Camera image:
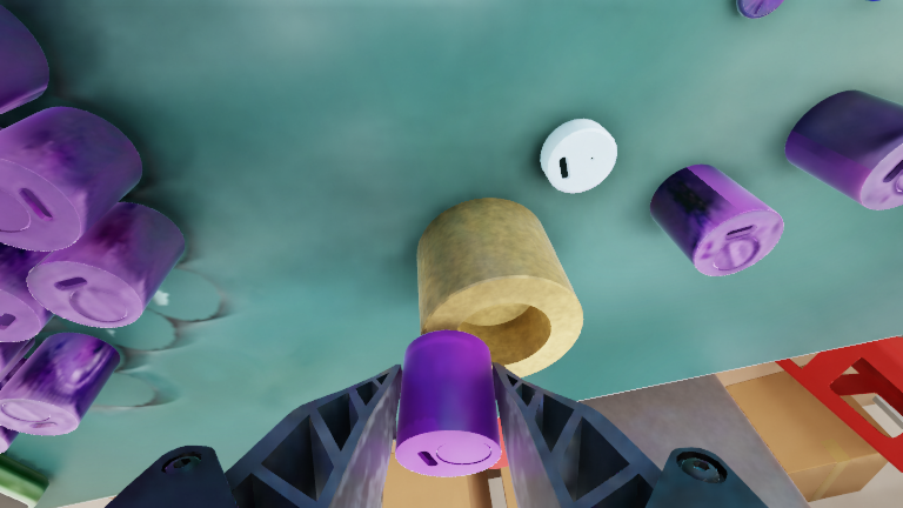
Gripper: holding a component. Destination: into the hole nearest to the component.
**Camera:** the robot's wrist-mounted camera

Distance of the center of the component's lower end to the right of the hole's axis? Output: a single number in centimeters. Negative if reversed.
-1.84
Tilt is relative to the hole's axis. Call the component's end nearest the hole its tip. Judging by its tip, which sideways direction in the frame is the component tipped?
Right
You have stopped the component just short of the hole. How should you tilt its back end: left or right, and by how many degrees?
Right, 5°
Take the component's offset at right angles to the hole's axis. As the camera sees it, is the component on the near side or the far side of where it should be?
the far side
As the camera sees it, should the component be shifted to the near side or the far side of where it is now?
the near side
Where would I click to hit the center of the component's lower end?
(447, 357)
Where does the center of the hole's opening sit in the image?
(502, 337)
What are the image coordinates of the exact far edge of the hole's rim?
(505, 365)
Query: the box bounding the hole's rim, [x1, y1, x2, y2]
[454, 302, 551, 366]
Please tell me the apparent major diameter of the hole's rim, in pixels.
99
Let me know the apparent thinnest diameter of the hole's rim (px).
60
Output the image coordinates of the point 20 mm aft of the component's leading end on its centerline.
(448, 418)
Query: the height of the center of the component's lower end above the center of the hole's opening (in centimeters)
0.28
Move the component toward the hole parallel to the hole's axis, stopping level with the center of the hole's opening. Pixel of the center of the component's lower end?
(446, 349)
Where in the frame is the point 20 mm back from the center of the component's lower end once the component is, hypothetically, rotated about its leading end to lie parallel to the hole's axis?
(453, 417)
